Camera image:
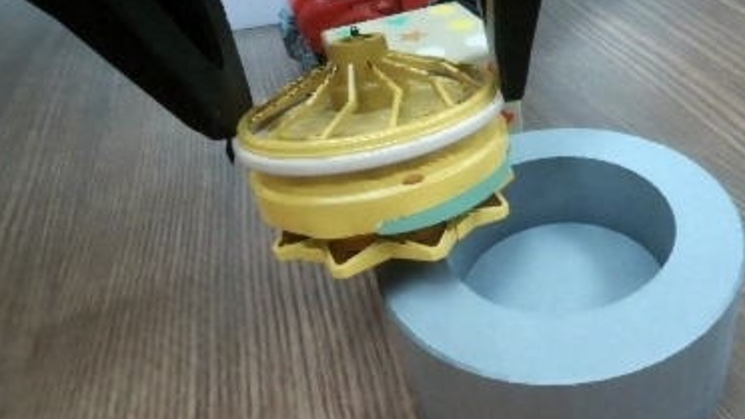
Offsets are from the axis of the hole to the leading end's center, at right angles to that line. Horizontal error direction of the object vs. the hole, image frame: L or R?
L
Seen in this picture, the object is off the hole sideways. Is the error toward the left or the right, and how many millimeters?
Toward the left, 33.3 mm
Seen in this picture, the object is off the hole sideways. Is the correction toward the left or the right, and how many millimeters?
Toward the right, 33.3 mm
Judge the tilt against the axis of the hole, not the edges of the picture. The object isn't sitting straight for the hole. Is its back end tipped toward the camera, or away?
Away
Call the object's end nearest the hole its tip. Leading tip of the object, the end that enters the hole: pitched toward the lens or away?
Toward the lens
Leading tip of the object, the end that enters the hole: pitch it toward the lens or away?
Away
